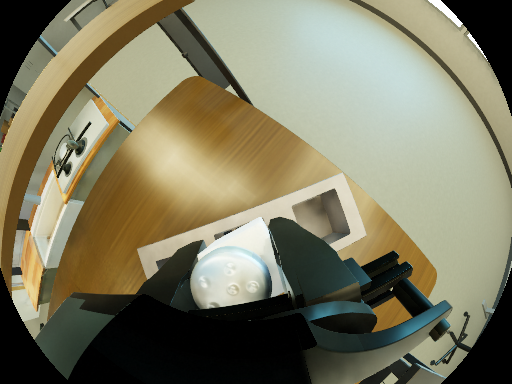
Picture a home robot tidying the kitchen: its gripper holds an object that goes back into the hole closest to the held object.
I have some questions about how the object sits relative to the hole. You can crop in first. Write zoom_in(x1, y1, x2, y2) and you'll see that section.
zoom_in(190, 190, 330, 330)
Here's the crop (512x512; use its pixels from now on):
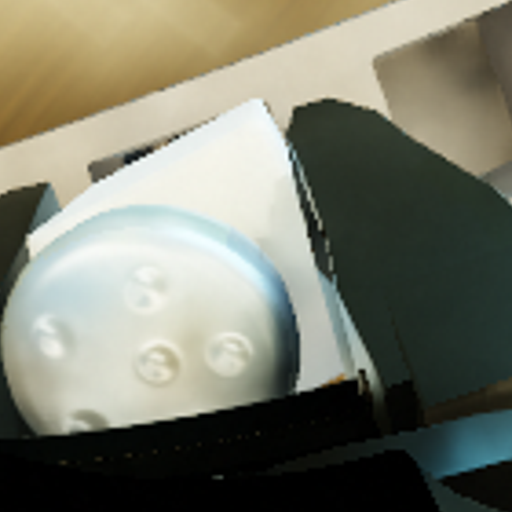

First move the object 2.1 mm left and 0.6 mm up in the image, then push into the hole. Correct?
No. Twist the object 8 deg clockwise, as seen from its tail end. Then make that move, and slide it straight in.

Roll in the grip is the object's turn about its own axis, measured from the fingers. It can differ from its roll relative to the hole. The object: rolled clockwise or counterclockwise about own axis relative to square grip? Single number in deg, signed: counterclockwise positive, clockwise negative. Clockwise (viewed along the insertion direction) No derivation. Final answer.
14

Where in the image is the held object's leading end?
[218, 227]

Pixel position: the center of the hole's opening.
[206, 223]

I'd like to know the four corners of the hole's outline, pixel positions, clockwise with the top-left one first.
[81, 165], [265, 97], [334, 276], [149, 341]

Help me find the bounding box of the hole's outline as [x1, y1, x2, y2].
[81, 97, 334, 341]

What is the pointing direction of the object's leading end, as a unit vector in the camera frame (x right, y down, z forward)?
[0.00, 0.16, 0.99]

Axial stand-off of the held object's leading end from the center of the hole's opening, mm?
Hard to tell from nearly end-on: probably 0 to 7 mm. A look from the side would help.

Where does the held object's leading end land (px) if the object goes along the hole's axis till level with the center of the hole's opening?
[218, 226]

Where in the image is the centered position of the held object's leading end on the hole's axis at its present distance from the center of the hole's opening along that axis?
[206, 224]

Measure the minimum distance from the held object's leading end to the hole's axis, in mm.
2.2 mm
